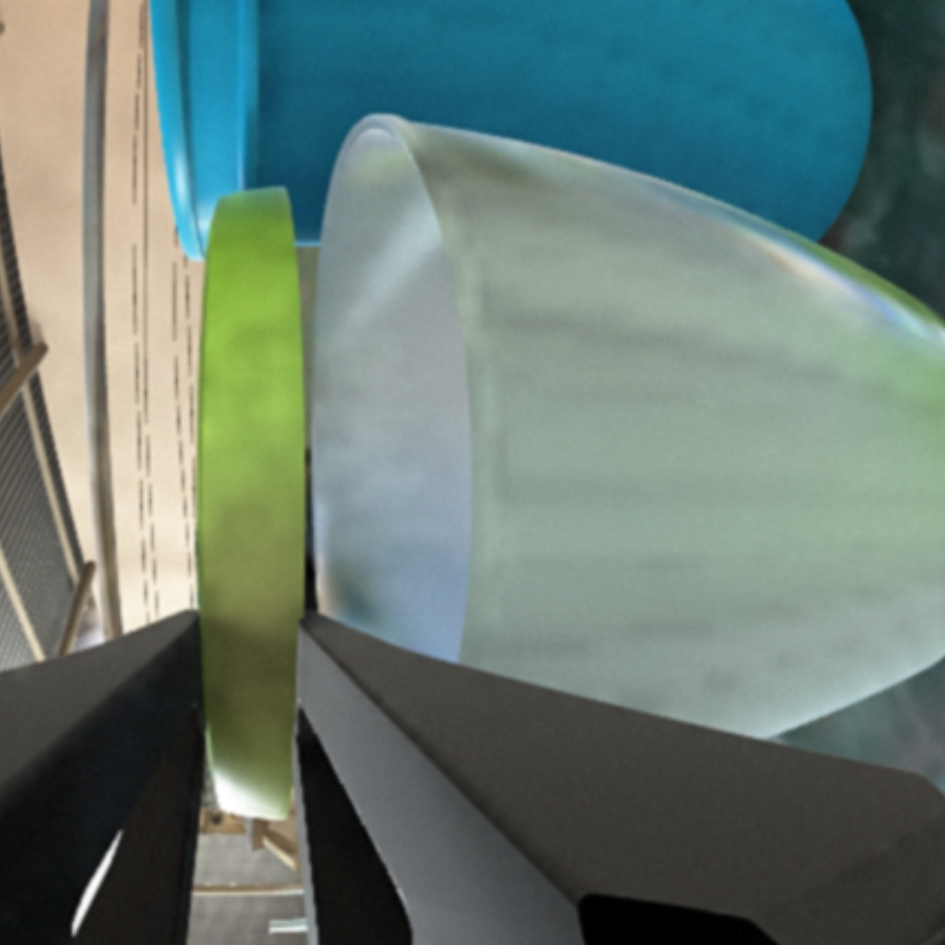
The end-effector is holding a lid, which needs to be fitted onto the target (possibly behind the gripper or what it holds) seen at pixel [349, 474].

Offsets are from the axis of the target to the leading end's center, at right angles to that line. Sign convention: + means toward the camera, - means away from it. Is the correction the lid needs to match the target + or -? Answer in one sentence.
The correction is +.
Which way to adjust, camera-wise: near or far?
Near.
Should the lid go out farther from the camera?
No
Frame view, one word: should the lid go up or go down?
up
